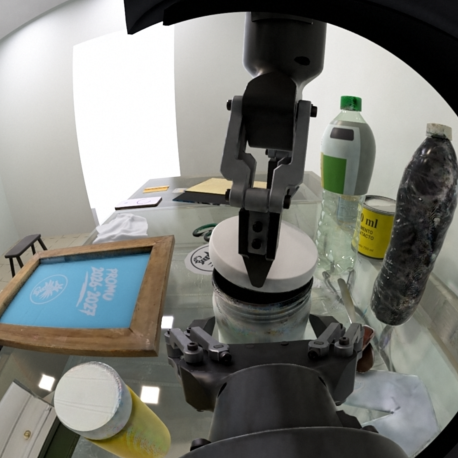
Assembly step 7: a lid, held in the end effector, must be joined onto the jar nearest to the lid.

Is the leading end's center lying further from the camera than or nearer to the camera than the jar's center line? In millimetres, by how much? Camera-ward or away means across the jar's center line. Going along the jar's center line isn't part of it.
0 mm
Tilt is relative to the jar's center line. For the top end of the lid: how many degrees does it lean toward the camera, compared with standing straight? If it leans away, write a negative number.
+5°
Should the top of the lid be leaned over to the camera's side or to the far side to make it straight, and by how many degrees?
To the far side, 5 degrees.
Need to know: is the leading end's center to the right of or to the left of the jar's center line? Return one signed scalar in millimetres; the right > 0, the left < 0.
0
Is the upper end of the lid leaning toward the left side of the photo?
No
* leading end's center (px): (263, 253)
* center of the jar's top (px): (262, 270)
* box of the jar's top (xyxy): [211, 245, 312, 305]
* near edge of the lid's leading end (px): (261, 292)
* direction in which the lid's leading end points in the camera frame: [-0.17, 0.82, 0.55]
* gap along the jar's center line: 16 mm
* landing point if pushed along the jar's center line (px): (262, 269)
